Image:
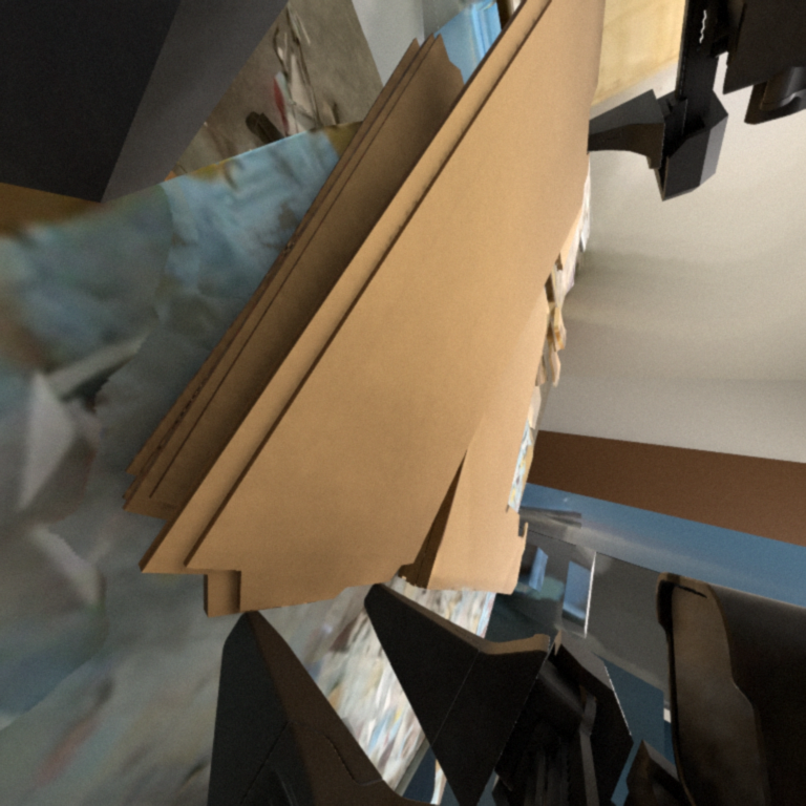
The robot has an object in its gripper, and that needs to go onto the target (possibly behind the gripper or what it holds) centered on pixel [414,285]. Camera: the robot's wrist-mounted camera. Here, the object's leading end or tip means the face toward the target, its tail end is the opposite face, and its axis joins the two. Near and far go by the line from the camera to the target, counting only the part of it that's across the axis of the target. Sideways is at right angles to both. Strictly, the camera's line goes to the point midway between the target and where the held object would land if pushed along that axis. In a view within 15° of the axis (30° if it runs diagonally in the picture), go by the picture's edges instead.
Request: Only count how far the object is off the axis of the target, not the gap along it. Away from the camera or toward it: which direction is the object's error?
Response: Toward the camera.
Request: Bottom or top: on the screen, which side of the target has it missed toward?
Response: bottom
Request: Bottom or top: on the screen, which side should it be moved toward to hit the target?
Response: top
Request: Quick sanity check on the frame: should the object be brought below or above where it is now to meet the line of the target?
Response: Above
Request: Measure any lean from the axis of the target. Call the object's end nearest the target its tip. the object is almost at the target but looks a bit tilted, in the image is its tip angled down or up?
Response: its tip is angled up.
